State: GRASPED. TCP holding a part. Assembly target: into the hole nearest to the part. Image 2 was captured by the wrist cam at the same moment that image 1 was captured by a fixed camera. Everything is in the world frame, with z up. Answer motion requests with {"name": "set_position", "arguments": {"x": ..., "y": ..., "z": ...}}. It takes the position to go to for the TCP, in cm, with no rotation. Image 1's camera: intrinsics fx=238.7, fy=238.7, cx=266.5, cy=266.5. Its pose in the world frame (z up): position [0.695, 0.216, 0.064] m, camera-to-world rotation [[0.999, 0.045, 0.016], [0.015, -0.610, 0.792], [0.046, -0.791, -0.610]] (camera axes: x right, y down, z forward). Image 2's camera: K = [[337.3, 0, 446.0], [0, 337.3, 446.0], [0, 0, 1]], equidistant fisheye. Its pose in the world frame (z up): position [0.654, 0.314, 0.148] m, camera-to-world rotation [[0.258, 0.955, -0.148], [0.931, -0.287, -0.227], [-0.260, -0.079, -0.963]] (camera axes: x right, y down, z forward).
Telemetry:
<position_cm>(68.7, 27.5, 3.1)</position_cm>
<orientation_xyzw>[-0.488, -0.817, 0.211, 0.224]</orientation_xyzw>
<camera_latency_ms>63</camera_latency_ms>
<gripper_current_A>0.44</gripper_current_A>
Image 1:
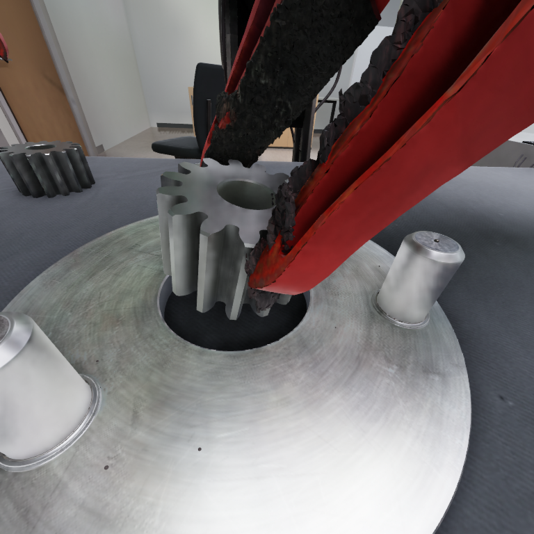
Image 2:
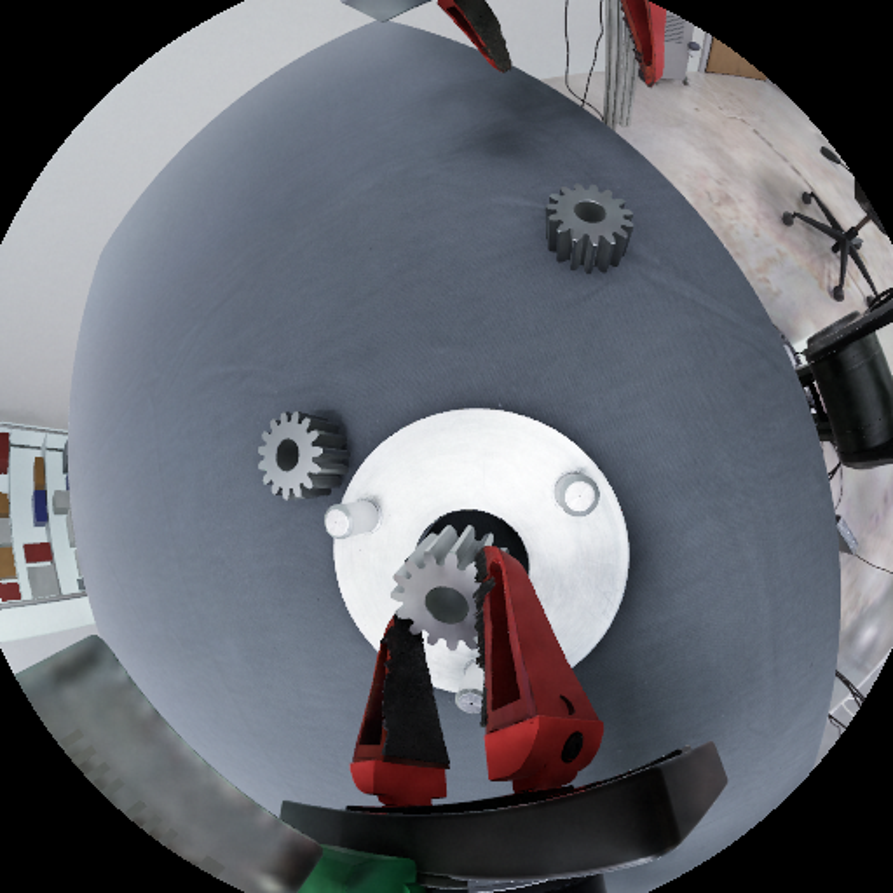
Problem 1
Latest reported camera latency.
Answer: 63 ms
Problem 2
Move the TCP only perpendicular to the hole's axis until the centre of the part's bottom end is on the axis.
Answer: {"name": "set_position", "arguments": {"x": 68.7, "y": 27.5, "z": 3.1}}
